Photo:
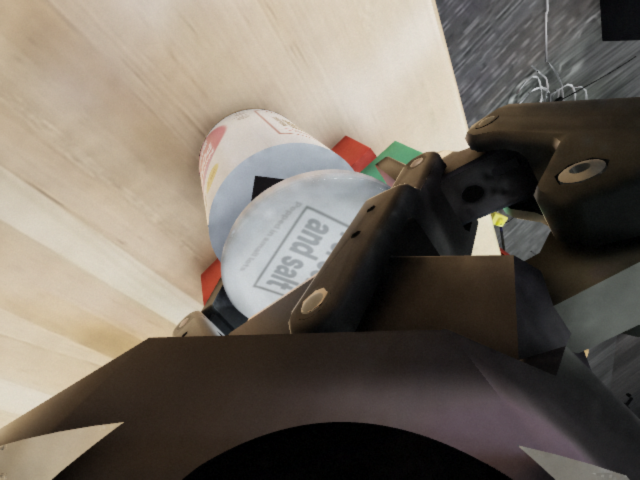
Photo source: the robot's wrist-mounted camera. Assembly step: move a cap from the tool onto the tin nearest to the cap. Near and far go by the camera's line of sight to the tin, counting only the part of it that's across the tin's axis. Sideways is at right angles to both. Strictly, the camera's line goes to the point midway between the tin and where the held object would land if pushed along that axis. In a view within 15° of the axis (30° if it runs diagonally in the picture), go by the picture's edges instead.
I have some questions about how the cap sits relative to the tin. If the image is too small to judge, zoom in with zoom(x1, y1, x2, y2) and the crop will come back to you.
zoom(100, 50, 460, 410)
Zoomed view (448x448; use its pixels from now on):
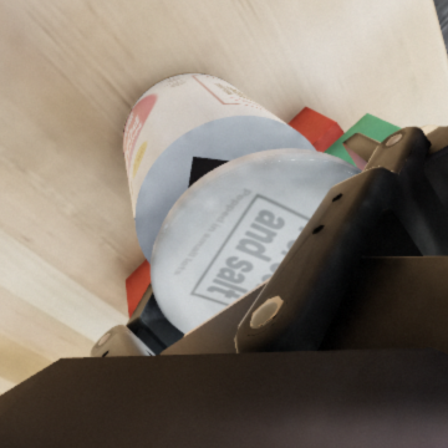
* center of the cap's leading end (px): (278, 261)
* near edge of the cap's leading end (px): (217, 165)
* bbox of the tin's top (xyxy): [134, 115, 329, 296]
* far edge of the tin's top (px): (281, 278)
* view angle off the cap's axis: 39°
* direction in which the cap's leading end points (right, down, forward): [-0.18, -0.55, 0.81]

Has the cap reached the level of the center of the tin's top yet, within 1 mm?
no
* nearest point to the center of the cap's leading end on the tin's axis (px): (264, 254)
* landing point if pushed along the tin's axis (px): (253, 223)

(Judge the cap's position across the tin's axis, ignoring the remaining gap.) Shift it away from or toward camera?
Toward

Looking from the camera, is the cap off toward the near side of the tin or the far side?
Far side

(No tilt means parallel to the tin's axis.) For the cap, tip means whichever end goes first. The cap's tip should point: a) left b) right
a

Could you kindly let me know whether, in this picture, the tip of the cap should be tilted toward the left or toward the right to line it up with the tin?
The tip should be tilted toward the left.
